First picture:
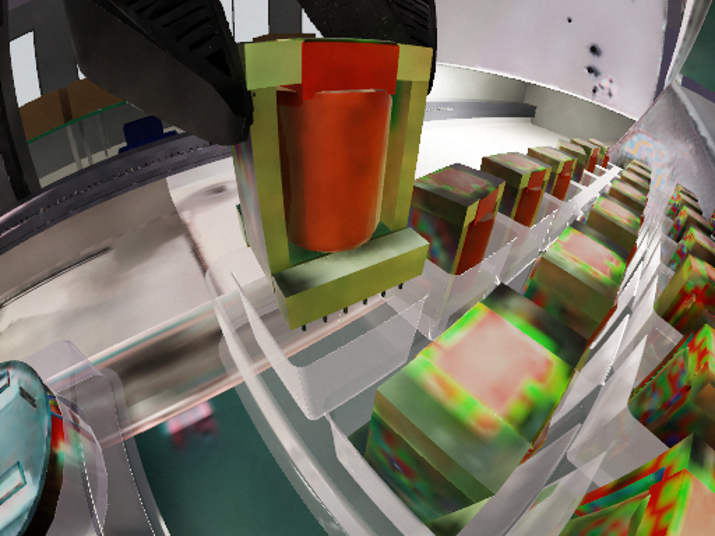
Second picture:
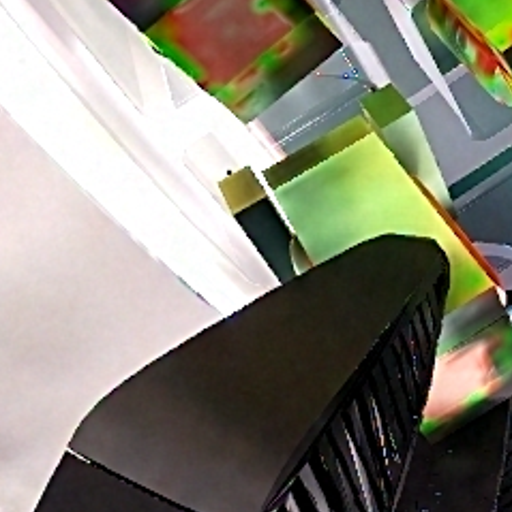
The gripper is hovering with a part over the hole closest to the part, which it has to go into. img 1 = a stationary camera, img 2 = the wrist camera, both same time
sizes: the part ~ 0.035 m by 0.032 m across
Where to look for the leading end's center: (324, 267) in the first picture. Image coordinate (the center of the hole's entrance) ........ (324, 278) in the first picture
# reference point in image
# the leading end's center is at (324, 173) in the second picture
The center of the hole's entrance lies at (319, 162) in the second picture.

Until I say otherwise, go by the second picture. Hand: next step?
Swing the part's back end 3° left, pivoting on its leading end. Roll it 5° counterclockwise, as seen from its back end. Then guide it straight in.
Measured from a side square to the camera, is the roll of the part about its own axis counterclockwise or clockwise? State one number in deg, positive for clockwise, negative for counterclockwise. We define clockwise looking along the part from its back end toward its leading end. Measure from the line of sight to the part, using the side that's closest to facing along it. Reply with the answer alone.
3
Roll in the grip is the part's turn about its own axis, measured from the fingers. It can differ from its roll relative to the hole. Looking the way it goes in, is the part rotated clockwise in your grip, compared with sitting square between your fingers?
Yes
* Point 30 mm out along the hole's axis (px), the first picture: (320, 166)
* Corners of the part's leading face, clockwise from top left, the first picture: (256, 249), (339, 223), (402, 288), (303, 332)
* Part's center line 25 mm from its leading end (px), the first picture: (322, 176)
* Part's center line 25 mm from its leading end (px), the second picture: (381, 259)
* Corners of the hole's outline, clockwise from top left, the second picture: (175, 153), (366, 35), (442, 167), (279, 269)
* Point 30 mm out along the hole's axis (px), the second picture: (377, 269)
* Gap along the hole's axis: 3 mm
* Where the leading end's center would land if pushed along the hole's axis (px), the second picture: (319, 162)
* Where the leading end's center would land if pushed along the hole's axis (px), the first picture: (324, 278)
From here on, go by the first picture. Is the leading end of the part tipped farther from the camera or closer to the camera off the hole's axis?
Farther
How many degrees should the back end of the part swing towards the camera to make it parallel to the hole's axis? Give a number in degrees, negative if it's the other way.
-3
